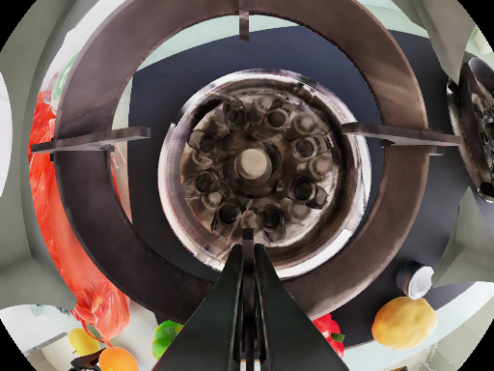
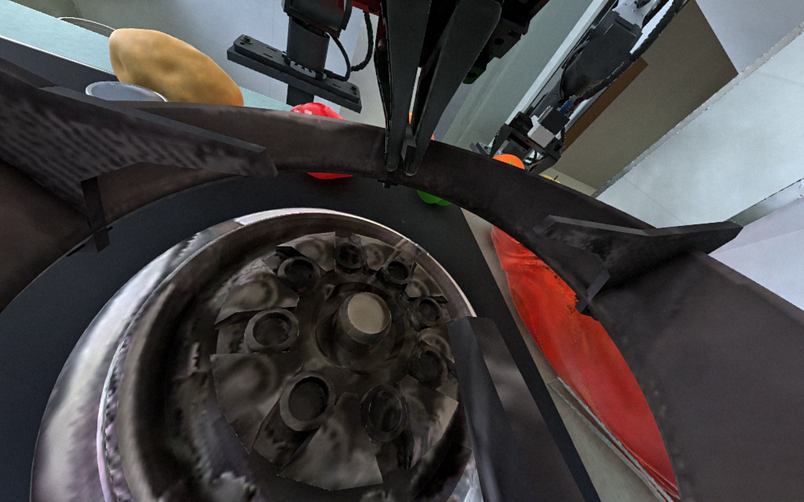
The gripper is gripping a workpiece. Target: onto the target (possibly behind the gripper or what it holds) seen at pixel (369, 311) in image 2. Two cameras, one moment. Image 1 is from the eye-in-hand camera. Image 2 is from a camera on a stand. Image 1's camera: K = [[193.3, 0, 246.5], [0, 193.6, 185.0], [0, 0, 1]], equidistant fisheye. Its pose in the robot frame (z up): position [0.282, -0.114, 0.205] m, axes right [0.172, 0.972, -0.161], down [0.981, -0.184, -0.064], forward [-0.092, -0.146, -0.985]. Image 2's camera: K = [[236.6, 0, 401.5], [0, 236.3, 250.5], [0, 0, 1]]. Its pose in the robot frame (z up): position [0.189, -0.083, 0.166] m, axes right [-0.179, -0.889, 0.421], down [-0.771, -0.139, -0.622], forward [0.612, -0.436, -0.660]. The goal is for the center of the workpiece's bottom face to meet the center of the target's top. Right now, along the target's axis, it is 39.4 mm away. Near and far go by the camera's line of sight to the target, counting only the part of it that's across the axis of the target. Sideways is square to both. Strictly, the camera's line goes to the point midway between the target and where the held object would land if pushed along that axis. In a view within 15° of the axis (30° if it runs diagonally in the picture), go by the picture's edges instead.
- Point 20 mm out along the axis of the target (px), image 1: (247, 159)
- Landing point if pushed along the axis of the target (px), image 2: (364, 325)
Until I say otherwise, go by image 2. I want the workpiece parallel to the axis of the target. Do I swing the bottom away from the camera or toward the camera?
Away
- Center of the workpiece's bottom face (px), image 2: (392, 289)
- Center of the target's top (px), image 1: (251, 163)
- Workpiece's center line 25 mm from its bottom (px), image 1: (246, 132)
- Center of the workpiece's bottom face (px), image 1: (246, 139)
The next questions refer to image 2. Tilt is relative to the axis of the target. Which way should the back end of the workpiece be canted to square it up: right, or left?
It should be canted right.
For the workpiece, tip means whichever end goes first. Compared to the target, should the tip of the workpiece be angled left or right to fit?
Left.
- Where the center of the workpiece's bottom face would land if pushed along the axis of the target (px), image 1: (254, 153)
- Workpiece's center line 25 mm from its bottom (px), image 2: (408, 245)
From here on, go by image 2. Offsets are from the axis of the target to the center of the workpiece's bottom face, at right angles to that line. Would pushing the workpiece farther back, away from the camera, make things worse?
No
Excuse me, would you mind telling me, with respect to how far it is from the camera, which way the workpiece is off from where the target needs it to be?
Too near the camera
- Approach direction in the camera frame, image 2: [-0.42, 0.62, 0.66]
